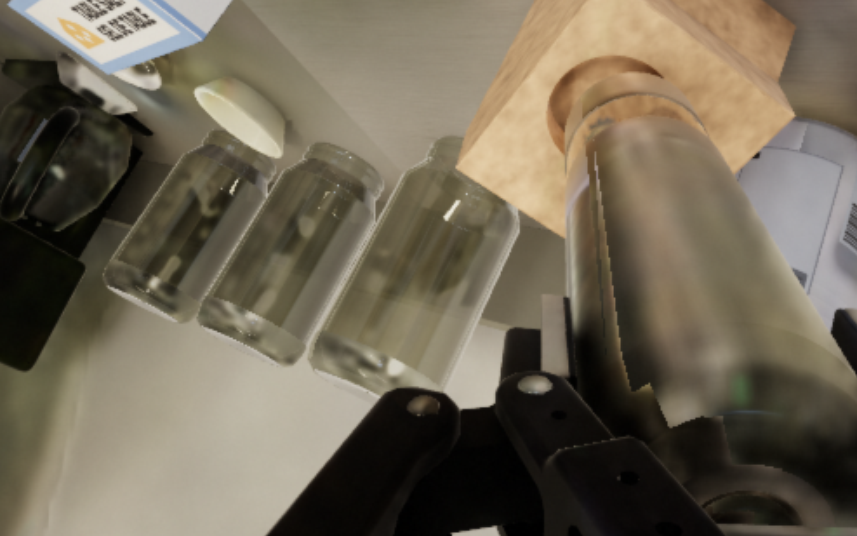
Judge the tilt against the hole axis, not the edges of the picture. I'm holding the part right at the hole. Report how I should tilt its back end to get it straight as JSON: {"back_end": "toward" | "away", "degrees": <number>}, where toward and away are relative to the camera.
{"back_end": "away", "degrees": 10}
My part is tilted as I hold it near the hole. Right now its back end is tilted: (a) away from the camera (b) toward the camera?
b
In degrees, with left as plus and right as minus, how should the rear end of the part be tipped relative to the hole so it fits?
+3°
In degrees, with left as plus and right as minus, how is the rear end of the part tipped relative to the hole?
-3°
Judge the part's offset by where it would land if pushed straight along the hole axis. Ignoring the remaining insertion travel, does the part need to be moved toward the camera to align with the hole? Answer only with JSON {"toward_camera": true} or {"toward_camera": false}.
{"toward_camera": false}
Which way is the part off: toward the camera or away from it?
Toward the camera, 3.2 mm.
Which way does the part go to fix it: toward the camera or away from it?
Away from the camera, 3.2 mm.
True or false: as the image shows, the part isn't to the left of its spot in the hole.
True
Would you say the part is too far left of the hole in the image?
No
